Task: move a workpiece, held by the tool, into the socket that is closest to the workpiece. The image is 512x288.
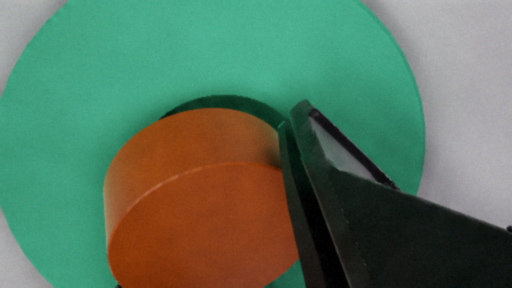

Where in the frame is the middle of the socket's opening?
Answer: (222, 179)
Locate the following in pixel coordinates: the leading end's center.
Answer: (201, 184)
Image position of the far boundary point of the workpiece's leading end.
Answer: (207, 244)
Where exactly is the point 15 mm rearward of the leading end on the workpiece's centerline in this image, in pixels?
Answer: (217, 244)
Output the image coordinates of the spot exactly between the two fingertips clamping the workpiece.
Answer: (251, 241)
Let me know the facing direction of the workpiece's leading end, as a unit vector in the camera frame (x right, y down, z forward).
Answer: [-0.27, -0.61, 0.74]
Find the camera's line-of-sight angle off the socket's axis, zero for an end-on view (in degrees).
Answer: 28°
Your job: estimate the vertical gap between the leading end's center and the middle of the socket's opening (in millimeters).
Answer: 7.8 mm
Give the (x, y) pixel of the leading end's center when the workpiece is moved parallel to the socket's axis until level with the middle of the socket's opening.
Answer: (199, 167)
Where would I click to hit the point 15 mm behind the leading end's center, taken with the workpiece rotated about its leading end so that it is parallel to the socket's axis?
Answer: (204, 227)
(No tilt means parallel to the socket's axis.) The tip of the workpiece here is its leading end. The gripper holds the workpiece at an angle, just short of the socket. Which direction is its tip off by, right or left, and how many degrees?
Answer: Left, 7 degrees
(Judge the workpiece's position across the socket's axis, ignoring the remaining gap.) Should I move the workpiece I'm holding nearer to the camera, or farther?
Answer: I should move it farther.
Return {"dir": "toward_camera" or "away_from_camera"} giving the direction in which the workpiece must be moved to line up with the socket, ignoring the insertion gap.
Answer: {"dir": "away_from_camera"}
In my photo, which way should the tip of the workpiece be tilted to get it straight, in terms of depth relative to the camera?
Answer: Away from the camera
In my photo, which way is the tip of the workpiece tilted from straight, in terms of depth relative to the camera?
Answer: Toward the camera
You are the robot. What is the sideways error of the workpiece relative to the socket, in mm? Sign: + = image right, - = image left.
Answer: -4.4 mm
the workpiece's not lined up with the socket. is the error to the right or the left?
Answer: to the left
